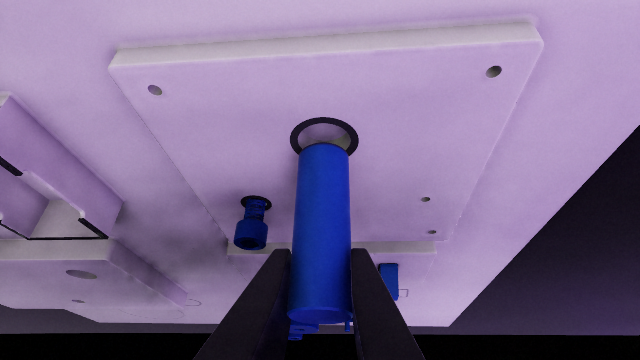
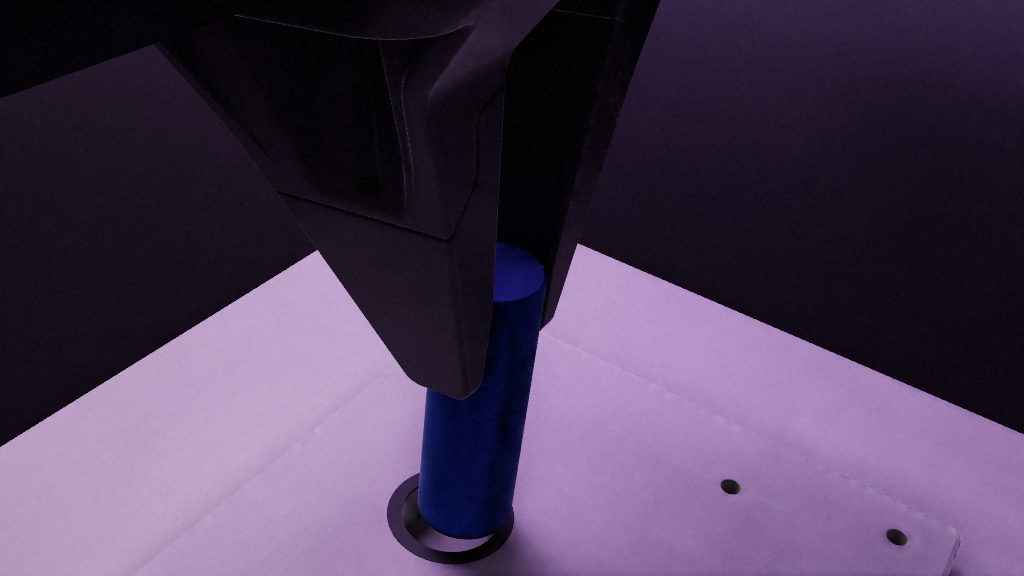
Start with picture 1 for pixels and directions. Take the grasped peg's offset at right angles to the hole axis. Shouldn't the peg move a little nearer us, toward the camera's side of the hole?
Yes
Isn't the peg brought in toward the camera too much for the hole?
No
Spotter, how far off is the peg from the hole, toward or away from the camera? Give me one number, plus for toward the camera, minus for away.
-2.8 mm
